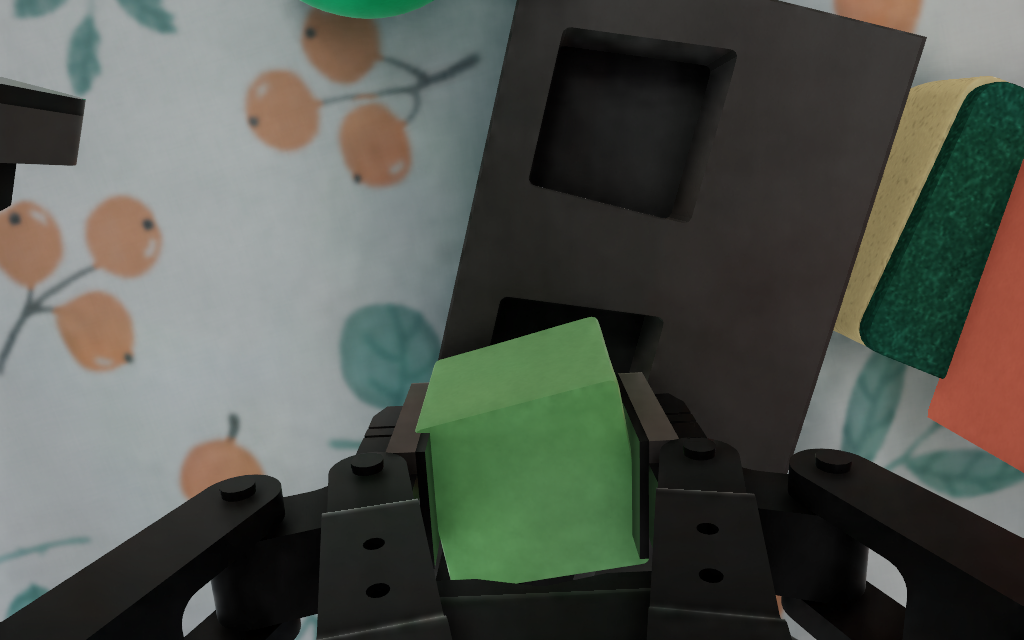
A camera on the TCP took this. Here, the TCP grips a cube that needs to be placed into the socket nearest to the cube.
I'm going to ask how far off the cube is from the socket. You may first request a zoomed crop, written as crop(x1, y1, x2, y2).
crop(350, 230, 760, 640)
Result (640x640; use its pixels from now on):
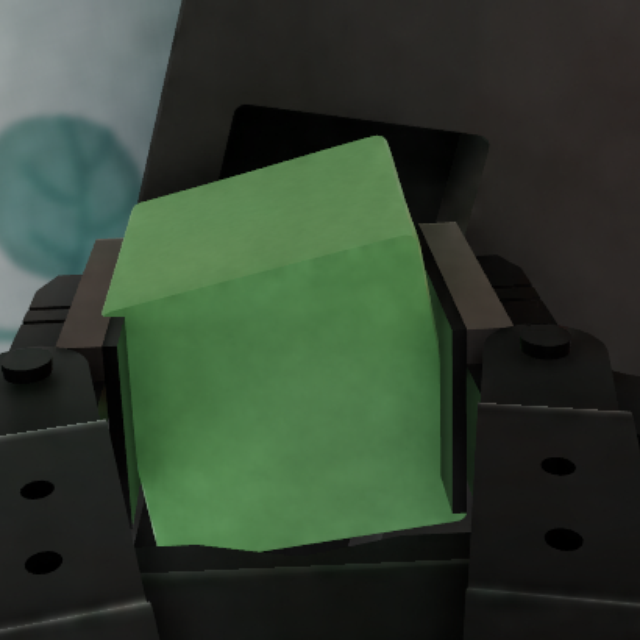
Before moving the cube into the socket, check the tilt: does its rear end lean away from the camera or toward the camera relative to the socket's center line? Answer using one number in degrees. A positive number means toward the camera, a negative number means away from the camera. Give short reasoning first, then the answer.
If it were straight, the cube would be seen about 18° from end-on
It's seen about 22° from end-on
Its rear end leans 22 - 18 = 4° away from the camera, so its leading end points toward the camera
Answer: -4
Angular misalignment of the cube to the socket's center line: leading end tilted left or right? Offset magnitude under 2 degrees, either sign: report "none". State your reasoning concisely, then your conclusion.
Leading end at (279, 278)
30 mm back along its center line: (286, 372)
If it were straight, that would be at (282, 354)
The difference has a component of 2.0 px right
At about 8.26 px/mm, that's 2.0 / 8.26 = 0.2 mm
Its rear end leans asin(0.2 / 30) = 0° that way
Answer: none
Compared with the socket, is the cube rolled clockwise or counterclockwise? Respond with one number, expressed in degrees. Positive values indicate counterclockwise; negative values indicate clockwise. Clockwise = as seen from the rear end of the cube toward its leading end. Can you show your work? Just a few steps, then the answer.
Across its leading end, its midline runs from (153, 301) to (406, 255)
Matched to the socket, that would run from (153, 251) to (403, 305)
So it's rolled about 24° counterclockwise
Answer: 24
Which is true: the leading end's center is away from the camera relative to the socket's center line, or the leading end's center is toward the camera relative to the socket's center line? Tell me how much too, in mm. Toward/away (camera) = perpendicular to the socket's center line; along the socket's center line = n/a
3.7 mm away
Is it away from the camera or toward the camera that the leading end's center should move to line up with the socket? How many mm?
3.7 mm toward
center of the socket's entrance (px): (336, 231)
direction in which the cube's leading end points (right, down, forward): [-0.01, -0.26, 0.96]
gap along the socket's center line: 7.9 mm
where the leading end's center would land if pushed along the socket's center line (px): (278, 262)
